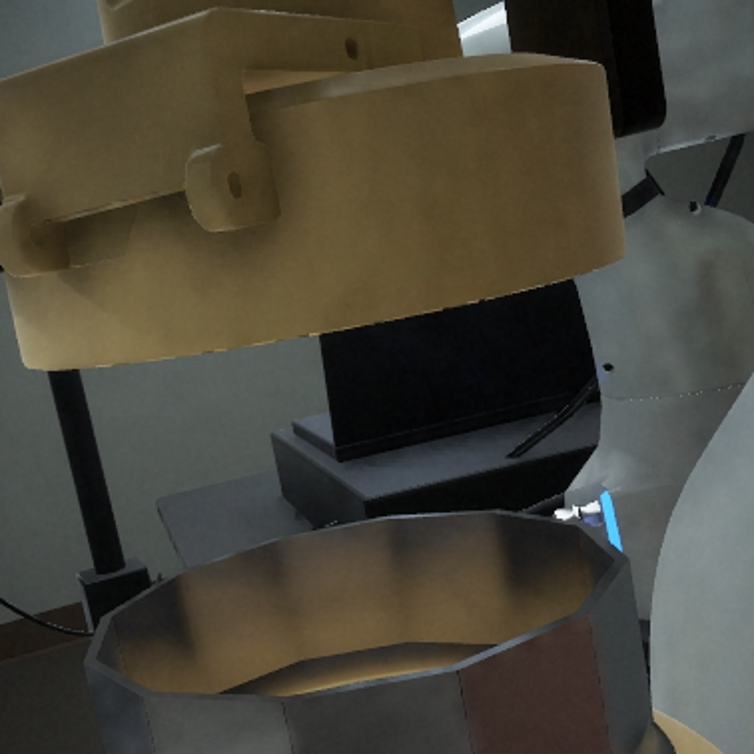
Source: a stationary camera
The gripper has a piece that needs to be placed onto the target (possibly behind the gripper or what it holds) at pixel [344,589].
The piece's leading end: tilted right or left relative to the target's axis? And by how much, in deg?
left, 2°
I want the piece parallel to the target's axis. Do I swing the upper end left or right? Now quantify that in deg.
left, 2°
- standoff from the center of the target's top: 32.4 mm
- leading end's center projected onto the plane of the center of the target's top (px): (368, 571)
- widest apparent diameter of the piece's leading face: 611 px
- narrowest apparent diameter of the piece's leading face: 43 px
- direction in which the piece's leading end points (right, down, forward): [0.19, 0.96, 0.19]
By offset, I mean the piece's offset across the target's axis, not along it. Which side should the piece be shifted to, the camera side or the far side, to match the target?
The camera side, 5.8 mm.
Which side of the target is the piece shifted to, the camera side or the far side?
The far side, 5.8 mm.
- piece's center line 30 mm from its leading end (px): (271, 43)
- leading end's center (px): (316, 308)
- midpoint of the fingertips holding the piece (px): (313, 266)
